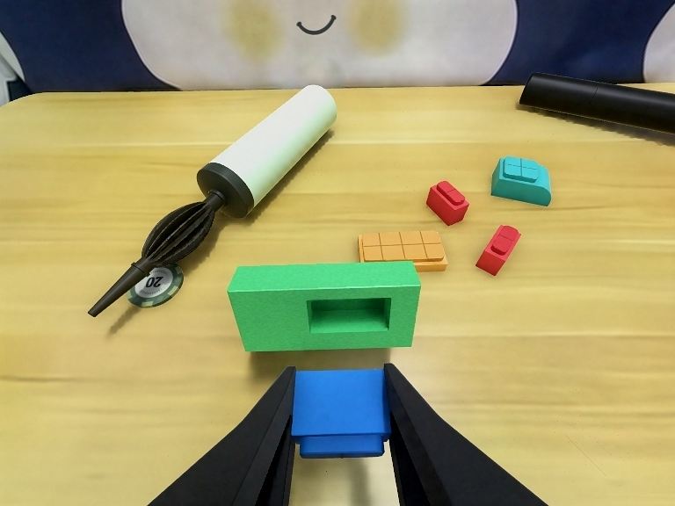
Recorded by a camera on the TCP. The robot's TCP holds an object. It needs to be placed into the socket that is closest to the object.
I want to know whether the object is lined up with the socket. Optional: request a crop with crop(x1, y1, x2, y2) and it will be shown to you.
crop(200, 210, 480, 490)
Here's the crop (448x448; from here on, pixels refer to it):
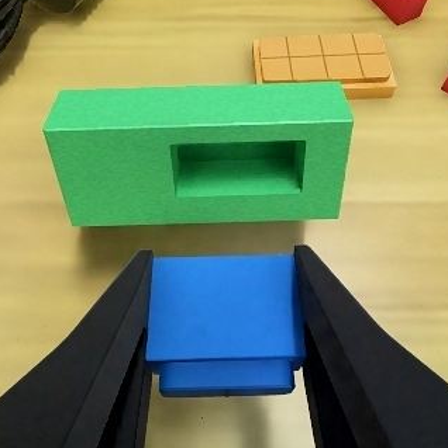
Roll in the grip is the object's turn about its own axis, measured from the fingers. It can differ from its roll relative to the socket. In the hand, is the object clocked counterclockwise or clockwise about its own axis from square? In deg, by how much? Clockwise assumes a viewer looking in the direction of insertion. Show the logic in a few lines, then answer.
Across its leading end, its midline runs from [154, 269] to [293, 266]
Square in the fingers, that would run from [154, 270] to [293, 266]
So it's rolled about 1° clockwise
So: 1° clockwise
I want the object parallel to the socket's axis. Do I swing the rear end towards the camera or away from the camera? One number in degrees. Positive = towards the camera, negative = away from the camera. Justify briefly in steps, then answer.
If it were straight, the object would be seen about 56° from end-on
It's seen about 71° from end-on
Its rear end leans 71 - 56 = 15° away from the camera, so its leading end points towards the camera
So: +15
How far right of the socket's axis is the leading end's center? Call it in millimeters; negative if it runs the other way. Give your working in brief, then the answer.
Leading end at [223, 268], socket at [238, 169]
Gap along the axis ≈ 29.2 mm
Pushed straight in, it lands at [222, 174]
Its miss has a component of 16.4 px left
Scale that way ≈ 3.6 px/mm
Offset = 16.4 / 3.6 = 4.6 mm
So: -4.6
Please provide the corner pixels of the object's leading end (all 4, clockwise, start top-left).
[150, 257], [297, 254], [289, 277], [158, 281]
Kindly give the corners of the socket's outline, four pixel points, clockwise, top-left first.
[169, 144], [306, 140], [301, 193], [175, 197]
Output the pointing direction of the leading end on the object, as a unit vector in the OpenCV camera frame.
[-0.02, -0.75, 0.66]
